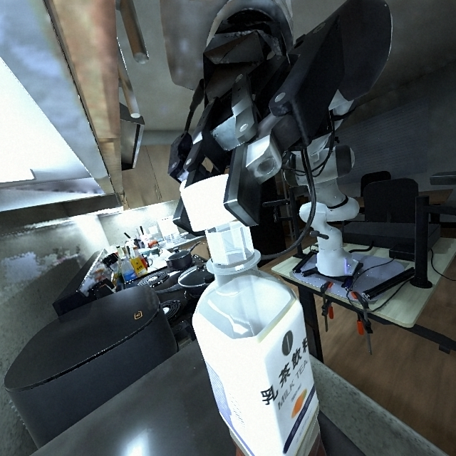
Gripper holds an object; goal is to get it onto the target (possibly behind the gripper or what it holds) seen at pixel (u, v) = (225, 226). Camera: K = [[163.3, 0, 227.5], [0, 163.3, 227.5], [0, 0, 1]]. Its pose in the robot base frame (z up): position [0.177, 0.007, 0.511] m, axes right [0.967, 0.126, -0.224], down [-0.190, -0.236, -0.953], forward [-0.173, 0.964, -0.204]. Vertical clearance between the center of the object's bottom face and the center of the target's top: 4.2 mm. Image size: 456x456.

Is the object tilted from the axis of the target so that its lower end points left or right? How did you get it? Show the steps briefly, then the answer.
Lower end at [221, 221]
20 mm back along its center line: [209, 186]
If it were straight, that would be at [212, 185]
The difference has a component of 3.0 px left
At about 1.89 px/mm, that's 3.0 / 1.89 = 1.6 mm
Its upper end leans asin(1.6 / 20) = 5° that way, so its lower end points right
Answer: right
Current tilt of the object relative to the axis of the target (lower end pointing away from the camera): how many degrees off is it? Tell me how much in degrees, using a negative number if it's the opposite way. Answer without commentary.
-3
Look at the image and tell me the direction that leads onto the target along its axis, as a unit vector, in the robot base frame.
[0.00, 0.00, -1.00]
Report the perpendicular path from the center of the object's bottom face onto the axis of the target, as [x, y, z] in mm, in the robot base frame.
[1.0, 4.6, 0.0]
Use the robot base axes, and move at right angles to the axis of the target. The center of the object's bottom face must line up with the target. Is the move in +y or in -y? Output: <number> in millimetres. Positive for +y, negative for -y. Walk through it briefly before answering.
Move right ≈ 1.9 mm, along [0.98, 0.20, 0.00]
Move away from the camera ≈ 4.3 mm, along [-0.20, 0.98, 0.00]
y: 1.9 × 0.2 + 4.3 × 0.98 = 4.6 mm
Answer: 4.6
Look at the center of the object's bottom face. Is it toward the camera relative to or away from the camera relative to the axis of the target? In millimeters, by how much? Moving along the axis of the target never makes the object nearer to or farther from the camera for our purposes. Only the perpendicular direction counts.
Unclear from this view: somewhere between 12.0 mm toward and 1.0 mm away. I'd look again from closer, or from another side.
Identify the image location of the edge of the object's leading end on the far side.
[220, 219]
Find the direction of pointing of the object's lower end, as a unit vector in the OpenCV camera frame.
[0.30, 0.94, 0.15]
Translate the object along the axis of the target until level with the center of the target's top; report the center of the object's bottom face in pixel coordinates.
[222, 228]
